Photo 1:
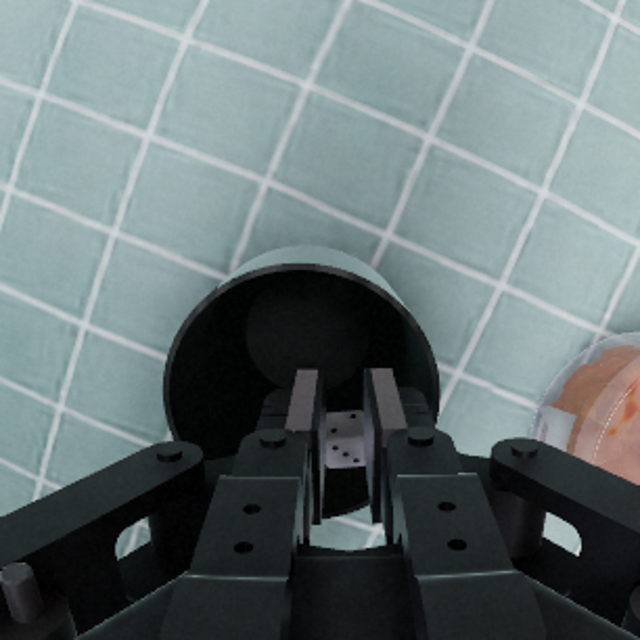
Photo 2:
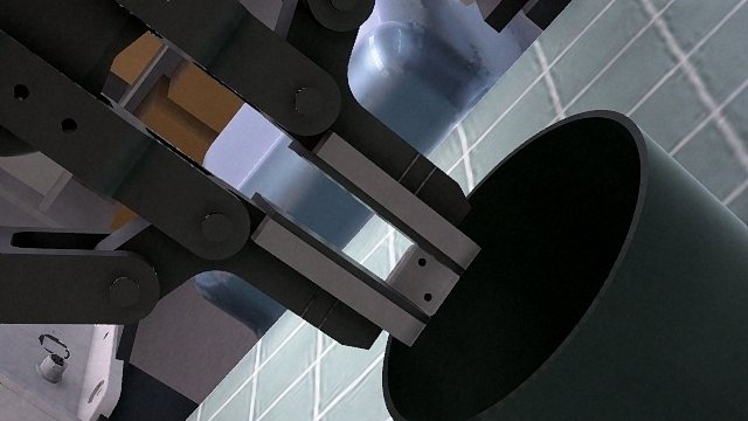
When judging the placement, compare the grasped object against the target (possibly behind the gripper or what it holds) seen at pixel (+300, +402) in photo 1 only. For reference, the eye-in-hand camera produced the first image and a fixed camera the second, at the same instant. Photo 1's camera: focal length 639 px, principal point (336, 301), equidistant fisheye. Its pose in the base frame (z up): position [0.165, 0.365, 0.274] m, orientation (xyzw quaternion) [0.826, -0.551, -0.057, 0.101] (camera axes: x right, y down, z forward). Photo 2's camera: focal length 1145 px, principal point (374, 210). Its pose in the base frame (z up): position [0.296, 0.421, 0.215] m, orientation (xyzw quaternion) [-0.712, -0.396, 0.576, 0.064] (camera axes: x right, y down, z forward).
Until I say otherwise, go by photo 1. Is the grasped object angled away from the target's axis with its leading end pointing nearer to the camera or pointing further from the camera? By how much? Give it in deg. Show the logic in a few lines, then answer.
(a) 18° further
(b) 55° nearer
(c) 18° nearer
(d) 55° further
If it were straight, the grasped object would be seen about 24° from end-on
It's seen about 42° from end-on
Its back end leans 42 - 24 = 18° further from the camera, so its leading end points nearer to the camera
=> c
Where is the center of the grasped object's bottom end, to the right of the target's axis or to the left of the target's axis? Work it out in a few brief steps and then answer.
Leading end at (344, 425), target at (300, 402)
Gap along the axis ≈ 4.7 mm
Pushed straight in, it lands at (344, 418)
Its miss has a component of 44.0 px to the right
Scale that way ≈ 3.68 px/mm
Offset = 44.0 / 3.68 = 12.0 mm
=> Right
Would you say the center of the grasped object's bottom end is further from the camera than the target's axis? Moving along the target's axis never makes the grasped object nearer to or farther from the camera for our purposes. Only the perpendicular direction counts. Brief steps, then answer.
Photo 1: leading end at (344, 425), target at (300, 402)
Photo 2: leading end at (444, 295), target at (503, 265)
Let g be the gap along the axis, d the offset away from photo 1's camera, and s the offset to the right in photo 1
s ≈ 12.0 mm
In photo 1 it looks 5.0 mm out along the axis: 0.38 g + 0.92 d - 0.08 s = 5.0
In photo 2 it looks 6.2 mm out along the axis: 0.9 g + 0.44 d = 6.2
Solving: g = 4.7 mm, d = 4.6 mm
=> Yes
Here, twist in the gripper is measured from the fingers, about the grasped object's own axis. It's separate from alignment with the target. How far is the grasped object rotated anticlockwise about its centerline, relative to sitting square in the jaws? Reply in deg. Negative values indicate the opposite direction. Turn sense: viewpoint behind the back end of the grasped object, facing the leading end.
4
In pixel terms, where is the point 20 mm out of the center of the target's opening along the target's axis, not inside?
(297, 433)
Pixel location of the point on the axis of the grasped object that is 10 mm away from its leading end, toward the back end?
(345, 450)
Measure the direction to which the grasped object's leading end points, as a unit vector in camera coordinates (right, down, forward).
[-0.01, -0.51, 0.86]
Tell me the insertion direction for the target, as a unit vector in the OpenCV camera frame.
[-0.02, -0.23, 0.97]
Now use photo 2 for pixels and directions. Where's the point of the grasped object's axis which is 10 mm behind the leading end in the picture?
(404, 267)
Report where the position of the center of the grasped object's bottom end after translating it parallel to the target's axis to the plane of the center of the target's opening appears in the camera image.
(461, 307)
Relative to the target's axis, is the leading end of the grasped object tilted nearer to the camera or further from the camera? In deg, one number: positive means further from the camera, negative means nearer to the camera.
-17
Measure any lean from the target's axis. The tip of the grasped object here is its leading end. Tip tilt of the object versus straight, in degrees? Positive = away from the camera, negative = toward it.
-17°
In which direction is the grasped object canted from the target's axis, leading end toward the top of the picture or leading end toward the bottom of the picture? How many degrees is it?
0°
